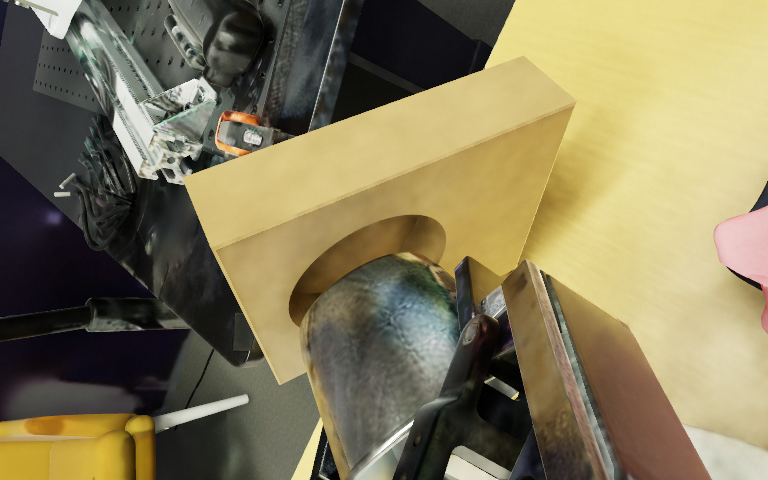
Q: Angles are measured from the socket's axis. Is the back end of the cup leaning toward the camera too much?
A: No
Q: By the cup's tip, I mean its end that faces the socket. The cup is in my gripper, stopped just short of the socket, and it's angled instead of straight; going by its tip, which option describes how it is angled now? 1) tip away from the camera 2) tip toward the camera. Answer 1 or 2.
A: 2
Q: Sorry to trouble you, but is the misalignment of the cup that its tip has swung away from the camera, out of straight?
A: No
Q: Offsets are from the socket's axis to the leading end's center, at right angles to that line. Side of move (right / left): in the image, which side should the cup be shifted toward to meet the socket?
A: Right
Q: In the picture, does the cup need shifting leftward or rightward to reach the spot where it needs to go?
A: It needs shifting rightward.
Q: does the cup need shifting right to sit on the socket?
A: yes
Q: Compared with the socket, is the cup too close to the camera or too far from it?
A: Too far
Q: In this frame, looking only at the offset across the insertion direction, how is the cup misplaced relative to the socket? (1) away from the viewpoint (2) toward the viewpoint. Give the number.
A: 1
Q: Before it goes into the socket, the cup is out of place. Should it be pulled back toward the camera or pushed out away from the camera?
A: Pulled back
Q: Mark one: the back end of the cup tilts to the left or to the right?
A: right
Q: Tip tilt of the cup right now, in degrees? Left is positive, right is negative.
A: +2°
